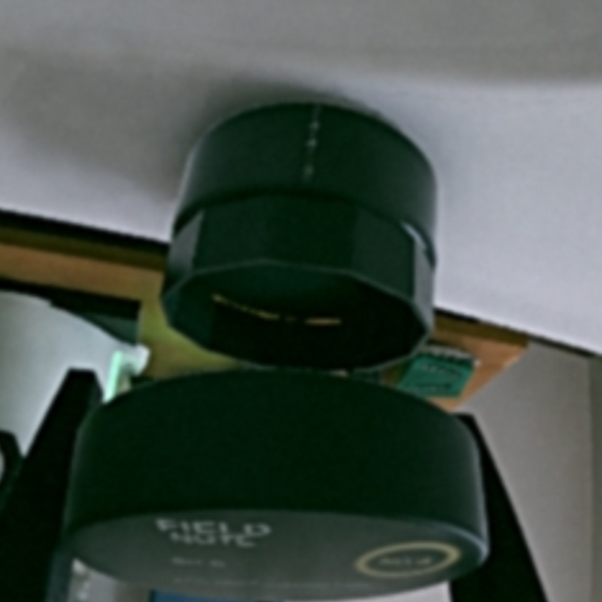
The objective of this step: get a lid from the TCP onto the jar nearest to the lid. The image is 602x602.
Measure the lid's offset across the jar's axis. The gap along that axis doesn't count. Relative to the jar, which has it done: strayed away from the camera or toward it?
toward
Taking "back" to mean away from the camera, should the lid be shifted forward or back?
back
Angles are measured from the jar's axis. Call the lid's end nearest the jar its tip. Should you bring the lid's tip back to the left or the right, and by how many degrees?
The right, 4°
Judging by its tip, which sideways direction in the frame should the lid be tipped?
Right
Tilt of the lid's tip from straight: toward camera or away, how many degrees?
Away, 12°
